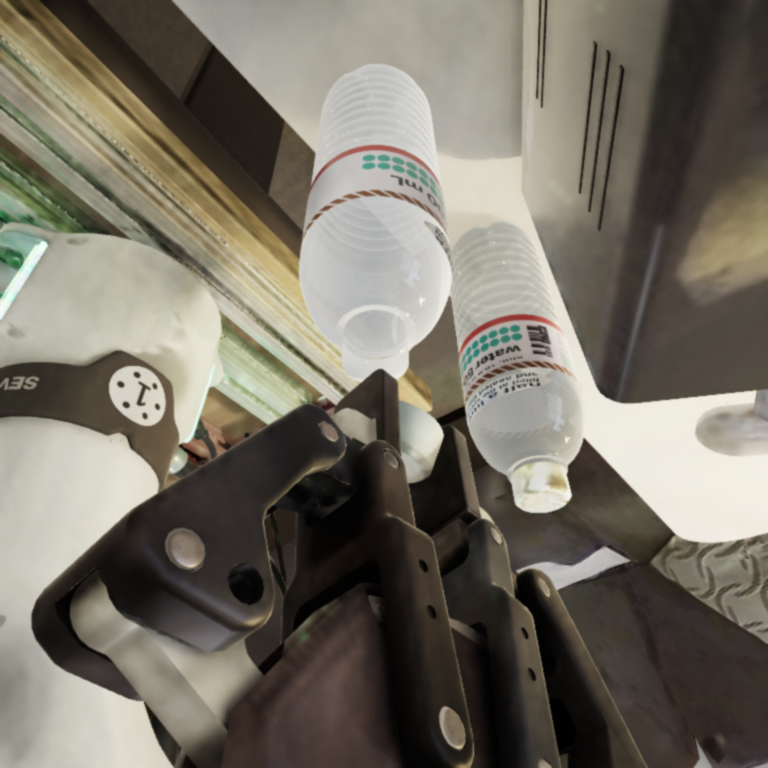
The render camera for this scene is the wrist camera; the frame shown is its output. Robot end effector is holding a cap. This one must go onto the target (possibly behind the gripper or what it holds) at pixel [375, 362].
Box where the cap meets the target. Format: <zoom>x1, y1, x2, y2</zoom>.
<zoom>300, 310, 480, 490</zoom>
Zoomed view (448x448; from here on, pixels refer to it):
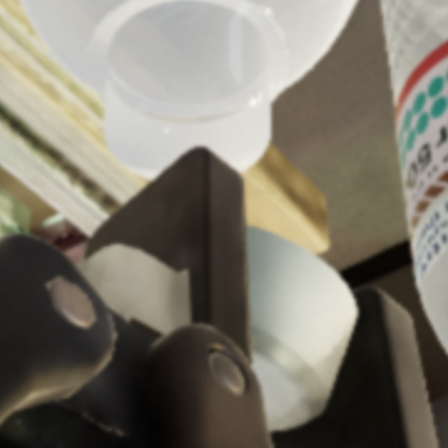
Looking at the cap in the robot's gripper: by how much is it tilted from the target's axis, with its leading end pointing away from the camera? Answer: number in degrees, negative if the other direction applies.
-5
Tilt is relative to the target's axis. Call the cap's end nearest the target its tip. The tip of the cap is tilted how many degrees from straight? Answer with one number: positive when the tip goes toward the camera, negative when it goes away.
+5°
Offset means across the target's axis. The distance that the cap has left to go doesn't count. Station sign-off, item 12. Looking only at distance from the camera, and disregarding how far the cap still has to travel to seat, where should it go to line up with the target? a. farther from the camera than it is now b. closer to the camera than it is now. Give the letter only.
a
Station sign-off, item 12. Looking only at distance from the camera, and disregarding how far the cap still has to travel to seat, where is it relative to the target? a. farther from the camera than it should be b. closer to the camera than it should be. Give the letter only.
b
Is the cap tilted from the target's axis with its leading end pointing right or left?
Right
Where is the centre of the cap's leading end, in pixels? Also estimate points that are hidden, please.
(254, 285)
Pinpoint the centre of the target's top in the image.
(187, 131)
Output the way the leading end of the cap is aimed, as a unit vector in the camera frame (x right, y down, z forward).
[0.35, -0.77, 0.53]
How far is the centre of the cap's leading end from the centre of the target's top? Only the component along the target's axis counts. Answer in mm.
29 mm
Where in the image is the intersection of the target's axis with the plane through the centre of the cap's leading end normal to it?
(186, 299)
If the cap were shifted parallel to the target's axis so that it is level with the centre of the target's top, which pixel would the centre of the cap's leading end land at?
(248, 117)
